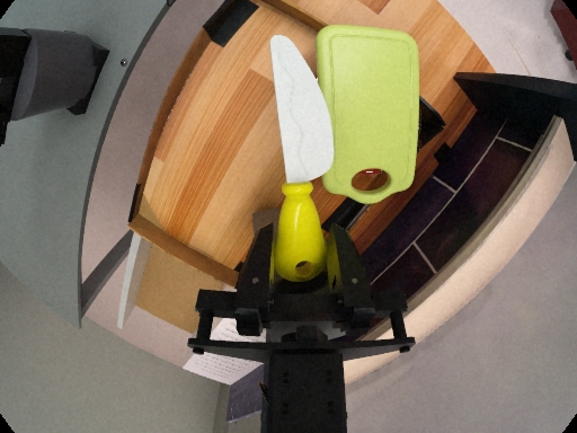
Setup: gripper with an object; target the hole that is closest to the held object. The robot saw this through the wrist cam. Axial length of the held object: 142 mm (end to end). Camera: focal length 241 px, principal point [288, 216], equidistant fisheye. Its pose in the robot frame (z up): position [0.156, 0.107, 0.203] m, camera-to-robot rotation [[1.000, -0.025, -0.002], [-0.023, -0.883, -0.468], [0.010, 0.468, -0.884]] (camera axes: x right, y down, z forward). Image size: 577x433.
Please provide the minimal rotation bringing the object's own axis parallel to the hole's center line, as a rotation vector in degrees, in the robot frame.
[11, 1, 6]
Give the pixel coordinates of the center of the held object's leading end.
[301, 279]
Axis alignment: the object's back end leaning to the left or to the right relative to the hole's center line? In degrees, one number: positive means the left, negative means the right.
-6
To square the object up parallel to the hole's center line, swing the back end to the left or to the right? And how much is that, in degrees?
Left, 6 degrees
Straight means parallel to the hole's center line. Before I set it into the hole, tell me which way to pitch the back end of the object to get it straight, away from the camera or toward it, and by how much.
Toward the camera by 11°
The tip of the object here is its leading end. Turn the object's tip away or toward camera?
away
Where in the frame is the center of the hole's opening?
[301, 283]
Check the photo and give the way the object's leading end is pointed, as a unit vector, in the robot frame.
[0.02, -0.98, 0.20]
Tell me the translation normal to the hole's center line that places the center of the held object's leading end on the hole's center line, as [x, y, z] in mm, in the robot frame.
[-0.3, 0.0, 1.7]
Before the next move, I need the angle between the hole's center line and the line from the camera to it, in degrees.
46 degrees
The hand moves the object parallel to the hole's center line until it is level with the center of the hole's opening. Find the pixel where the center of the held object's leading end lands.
[301, 281]
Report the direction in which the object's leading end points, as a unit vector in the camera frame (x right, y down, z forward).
[0.05, 0.96, 0.28]
